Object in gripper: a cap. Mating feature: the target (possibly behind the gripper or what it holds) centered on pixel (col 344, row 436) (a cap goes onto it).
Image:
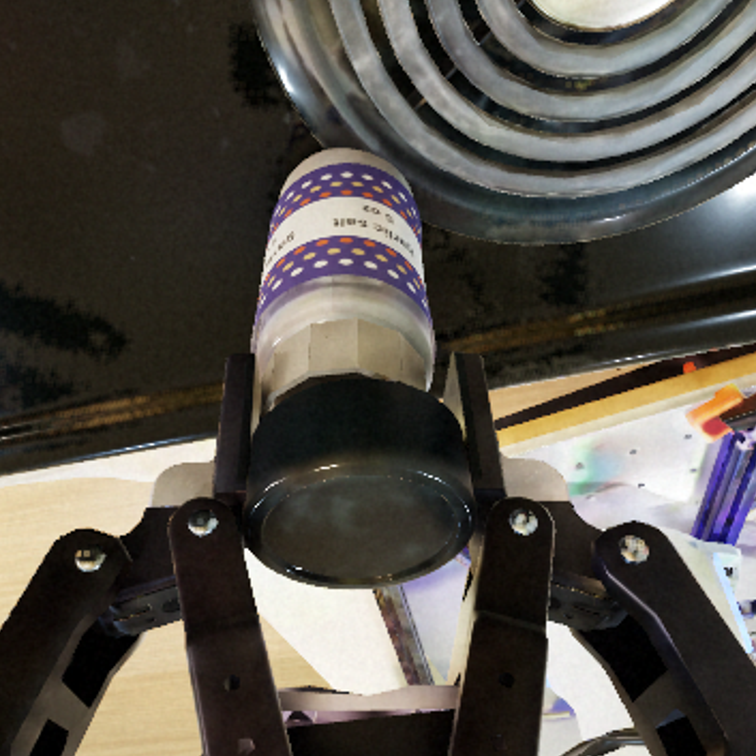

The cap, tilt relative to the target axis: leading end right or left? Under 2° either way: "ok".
ok
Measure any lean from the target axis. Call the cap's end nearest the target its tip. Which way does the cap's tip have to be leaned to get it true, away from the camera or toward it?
Away
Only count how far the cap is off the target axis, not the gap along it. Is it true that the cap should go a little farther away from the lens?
Yes
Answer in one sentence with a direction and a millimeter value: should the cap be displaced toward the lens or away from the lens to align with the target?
It should be displaced 3.4 mm away from the lens.
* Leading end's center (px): [358, 450]
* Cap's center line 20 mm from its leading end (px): [360, 531]
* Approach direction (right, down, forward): [0.01, -0.68, 0.73]
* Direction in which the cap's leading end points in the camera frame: [-0.01, -0.74, 0.67]
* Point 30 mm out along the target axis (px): [342, 546]
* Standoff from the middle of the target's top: 7.9 mm
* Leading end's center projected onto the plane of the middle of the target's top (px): [358, 424]
